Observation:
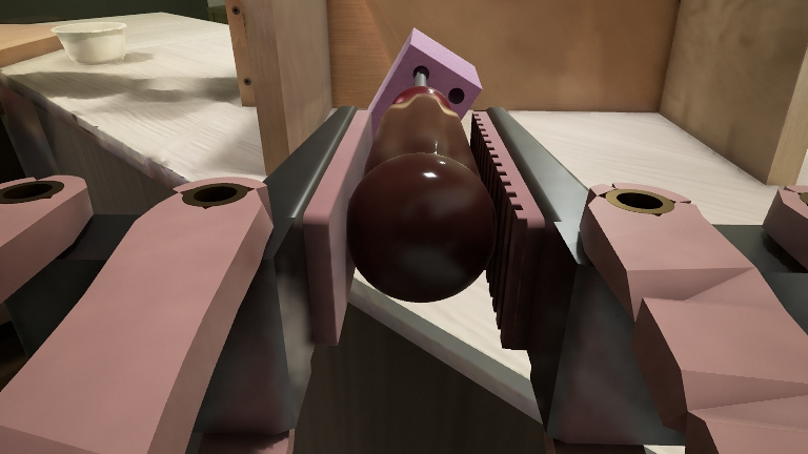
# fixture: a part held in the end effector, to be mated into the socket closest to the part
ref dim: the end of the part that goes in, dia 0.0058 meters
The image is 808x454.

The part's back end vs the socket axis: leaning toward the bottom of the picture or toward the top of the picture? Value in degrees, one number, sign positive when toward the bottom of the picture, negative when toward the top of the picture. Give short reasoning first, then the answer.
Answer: Leading end at (420, 77)
50 mm back along its center line: (420, 92)
If it were straight, that would be at (418, 106)
The difference has a component of 13.4 px toward the top of the picture
At about 2.41 px/mm, that's 13.4 / 2.41 = 5.6 mm
Its back end leans asin(5.6 / 50) = 6° that way, so its leading end points toward the bottom of the picture
So: -6
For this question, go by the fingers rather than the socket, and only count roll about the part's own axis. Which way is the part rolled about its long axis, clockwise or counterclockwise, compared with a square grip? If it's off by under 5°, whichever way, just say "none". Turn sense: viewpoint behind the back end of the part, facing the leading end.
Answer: Clockwise
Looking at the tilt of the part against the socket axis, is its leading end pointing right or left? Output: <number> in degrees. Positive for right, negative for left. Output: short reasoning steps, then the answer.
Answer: Leading end at (420, 77)
50 mm back along its center line: (420, 92)
If it were straight, that would be at (418, 106)
The difference has a component of 2.0 px right
At about 2.42 px/mm, that's 2.0 / 2.42 = 0.8 mm
Its back end leans asin(0.8 / 50) = 1° that way, so its leading end points left
So: -1
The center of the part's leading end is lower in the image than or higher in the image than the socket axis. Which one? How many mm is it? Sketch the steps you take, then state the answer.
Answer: Leading end at (420, 77), socket at (421, 74)
Gap along the axis ≈ 14.8 mm
Pushed straight in, it lands at (420, 70)
Its miss has a component of 3.7 px toward the top of the picture
Scale that way ≈ 1.93 px/mm
Offset = 3.7 / 1.93 = 1.9 mm
So: Higher, 1.9 mm
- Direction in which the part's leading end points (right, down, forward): [0.03, -0.41, 0.91]
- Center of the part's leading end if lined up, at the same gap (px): (420, 81)
